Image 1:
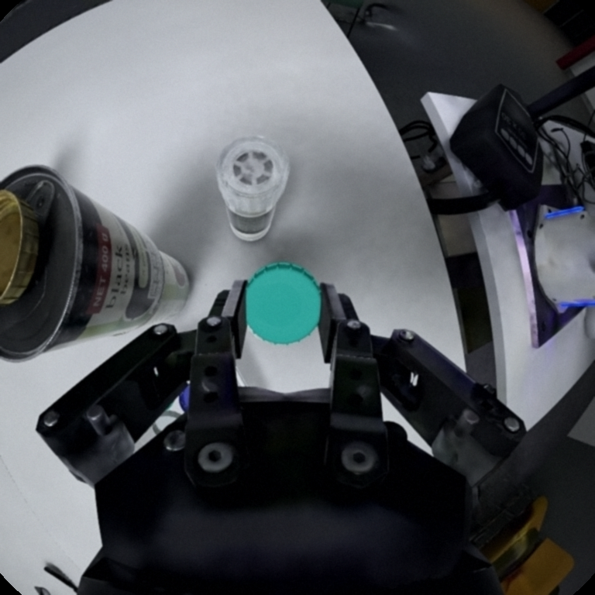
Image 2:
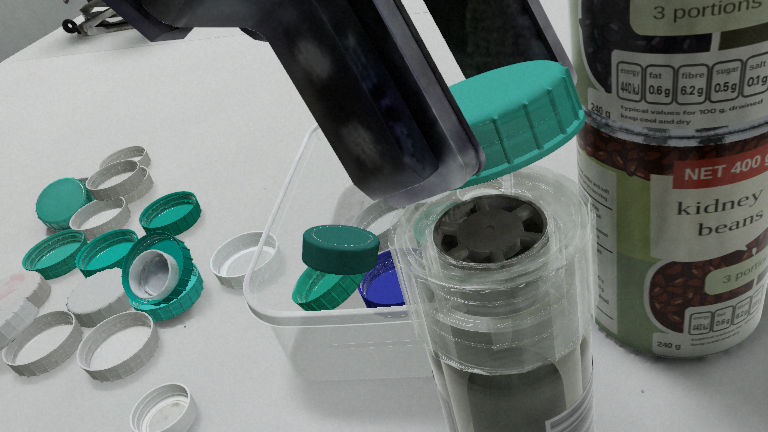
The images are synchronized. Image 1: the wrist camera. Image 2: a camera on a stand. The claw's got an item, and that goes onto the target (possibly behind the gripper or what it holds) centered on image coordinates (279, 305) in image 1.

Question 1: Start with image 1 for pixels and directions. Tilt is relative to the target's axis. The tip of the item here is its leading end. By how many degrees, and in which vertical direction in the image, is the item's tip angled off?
16° up

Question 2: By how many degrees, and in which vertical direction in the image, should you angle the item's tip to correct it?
16° down

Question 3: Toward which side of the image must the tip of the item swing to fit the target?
Left

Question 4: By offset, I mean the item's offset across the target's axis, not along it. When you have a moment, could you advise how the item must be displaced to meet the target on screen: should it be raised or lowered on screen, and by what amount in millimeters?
Lowered, 2.4 mm
